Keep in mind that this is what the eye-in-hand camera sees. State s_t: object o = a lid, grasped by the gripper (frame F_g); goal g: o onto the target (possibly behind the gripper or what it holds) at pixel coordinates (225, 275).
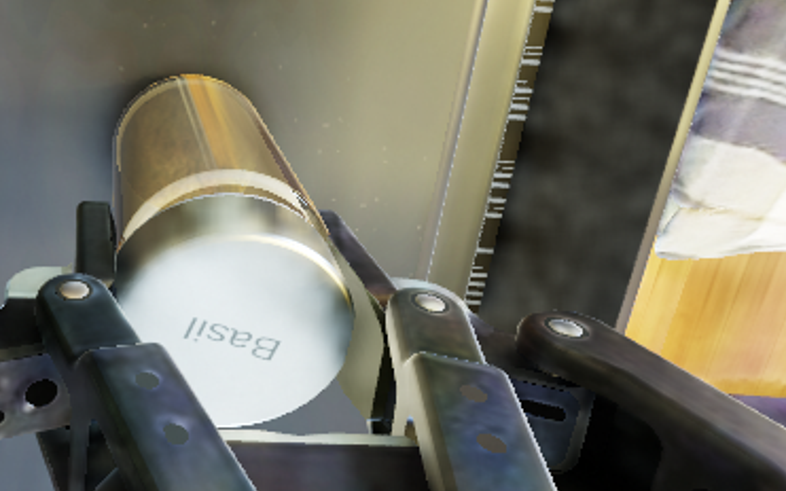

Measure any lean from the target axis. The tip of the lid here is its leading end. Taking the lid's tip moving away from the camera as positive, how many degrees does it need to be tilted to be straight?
7°
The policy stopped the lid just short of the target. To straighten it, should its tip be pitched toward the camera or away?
Its tip should be pitched away from the camera.
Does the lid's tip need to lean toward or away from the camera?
It needs to lean away from the camera.
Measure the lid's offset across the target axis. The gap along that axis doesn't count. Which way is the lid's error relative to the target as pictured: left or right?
Left
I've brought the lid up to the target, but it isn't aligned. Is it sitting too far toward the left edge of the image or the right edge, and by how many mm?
The left edge, 1.8 mm
